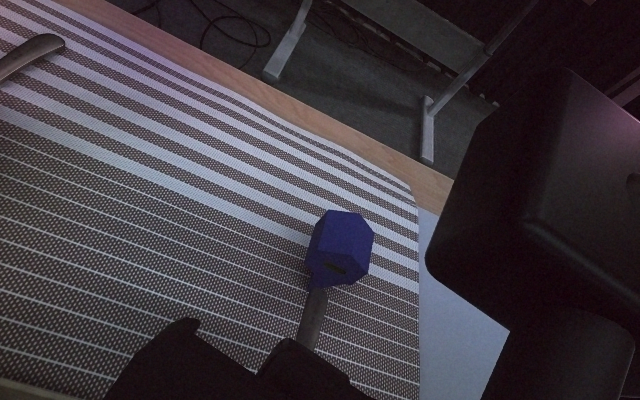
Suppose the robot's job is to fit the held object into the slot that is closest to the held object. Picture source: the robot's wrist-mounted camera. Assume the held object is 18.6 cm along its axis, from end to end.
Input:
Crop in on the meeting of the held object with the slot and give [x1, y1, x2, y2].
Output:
[260, 220, 400, 360]
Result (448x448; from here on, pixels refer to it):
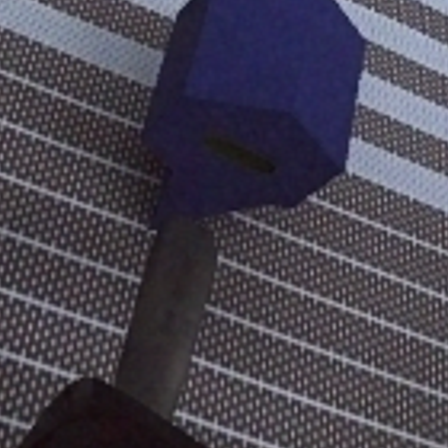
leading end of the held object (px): (193, 223)
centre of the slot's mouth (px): (240, 155)
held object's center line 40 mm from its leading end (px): (155, 354)
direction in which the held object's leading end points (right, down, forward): [0.16, -0.31, 0.94]

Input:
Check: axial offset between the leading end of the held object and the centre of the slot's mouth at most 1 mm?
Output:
no
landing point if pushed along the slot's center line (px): (212, 148)

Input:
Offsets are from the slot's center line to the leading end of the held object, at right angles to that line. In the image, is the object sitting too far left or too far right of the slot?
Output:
Left

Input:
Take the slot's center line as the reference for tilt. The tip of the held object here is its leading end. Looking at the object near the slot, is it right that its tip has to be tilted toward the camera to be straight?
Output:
Yes

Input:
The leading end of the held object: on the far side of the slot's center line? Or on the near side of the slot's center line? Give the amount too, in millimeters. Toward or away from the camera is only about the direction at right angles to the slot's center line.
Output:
0.0 mm
